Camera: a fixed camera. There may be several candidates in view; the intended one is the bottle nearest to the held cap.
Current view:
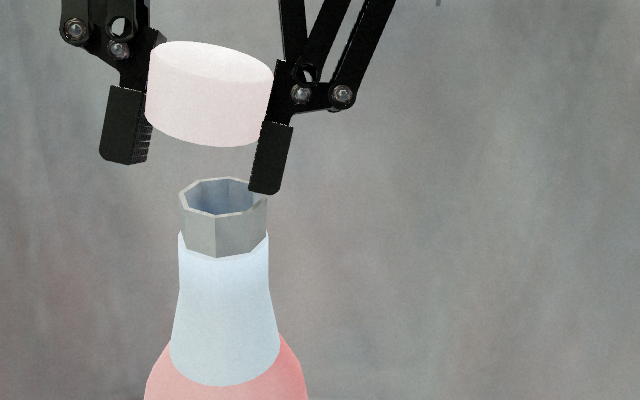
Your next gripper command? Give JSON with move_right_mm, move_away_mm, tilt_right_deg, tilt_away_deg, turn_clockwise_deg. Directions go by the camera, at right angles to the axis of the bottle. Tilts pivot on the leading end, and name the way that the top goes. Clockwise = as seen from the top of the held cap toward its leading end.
{"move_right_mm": 4.0, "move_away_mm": 0.1, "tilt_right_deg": -10, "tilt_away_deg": 2, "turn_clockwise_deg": 0}
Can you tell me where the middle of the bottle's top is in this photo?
(222, 195)
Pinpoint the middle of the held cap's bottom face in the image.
(205, 120)
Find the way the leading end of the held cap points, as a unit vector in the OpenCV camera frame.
[-0.24, 0.85, 0.47]
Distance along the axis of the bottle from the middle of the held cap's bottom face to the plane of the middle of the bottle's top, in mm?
22 mm
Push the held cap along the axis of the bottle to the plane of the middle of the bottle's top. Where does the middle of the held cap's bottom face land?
(208, 196)
